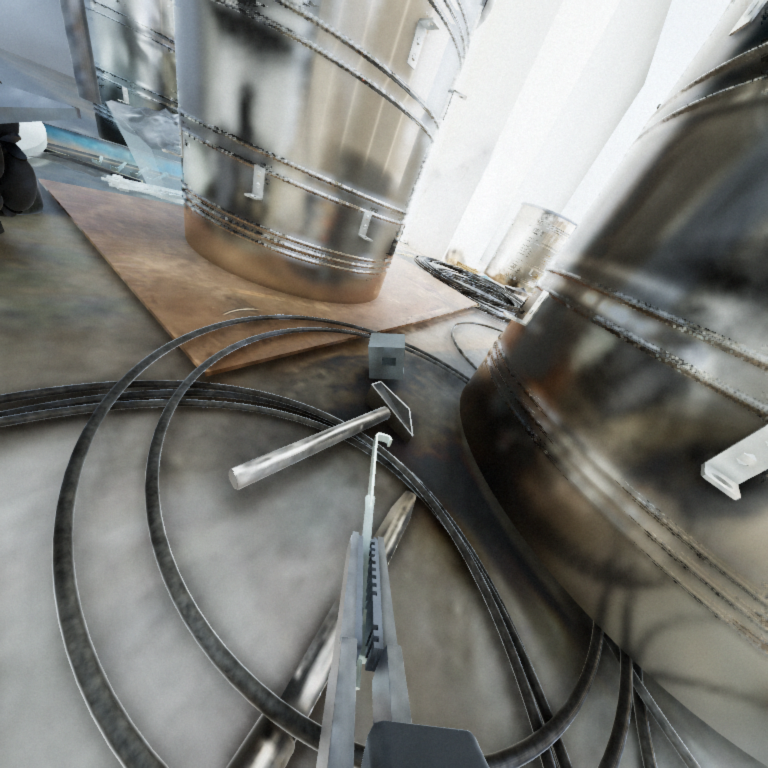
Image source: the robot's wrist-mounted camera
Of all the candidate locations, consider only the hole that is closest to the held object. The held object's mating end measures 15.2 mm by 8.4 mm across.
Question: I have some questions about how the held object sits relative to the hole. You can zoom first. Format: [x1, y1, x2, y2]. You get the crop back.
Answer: [280, 310, 470, 500]
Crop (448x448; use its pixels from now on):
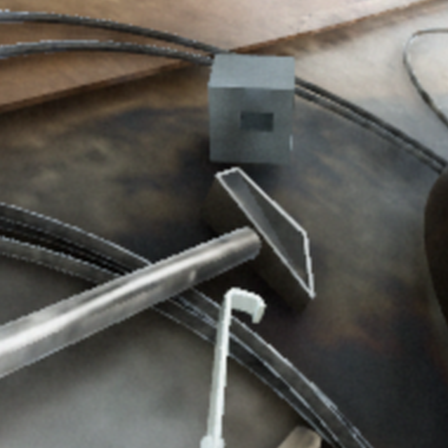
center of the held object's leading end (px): [242, 298]
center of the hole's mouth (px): [256, 121]
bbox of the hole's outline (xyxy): [239, 111, 273, 131]
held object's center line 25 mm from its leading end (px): [239, 348]
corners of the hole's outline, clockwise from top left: [239, 111], [273, 112], [272, 131], [239, 130]
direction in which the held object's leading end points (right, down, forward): [0.03, -0.51, 0.86]
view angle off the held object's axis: 41.8°
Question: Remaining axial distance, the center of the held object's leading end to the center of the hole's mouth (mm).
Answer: Hard to tell at this size: probably 109 to 144 mm. A closer look would help.
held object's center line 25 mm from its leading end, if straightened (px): [238, 352]
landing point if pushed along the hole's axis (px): [257, 118]
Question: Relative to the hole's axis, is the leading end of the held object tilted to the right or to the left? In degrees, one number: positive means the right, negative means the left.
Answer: -1.0
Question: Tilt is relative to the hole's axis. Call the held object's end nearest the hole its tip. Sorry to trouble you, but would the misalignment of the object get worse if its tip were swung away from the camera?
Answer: Yes
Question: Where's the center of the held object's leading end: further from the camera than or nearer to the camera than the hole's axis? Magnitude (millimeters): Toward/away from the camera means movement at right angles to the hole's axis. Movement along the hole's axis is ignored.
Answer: nearer, 1.8 mm
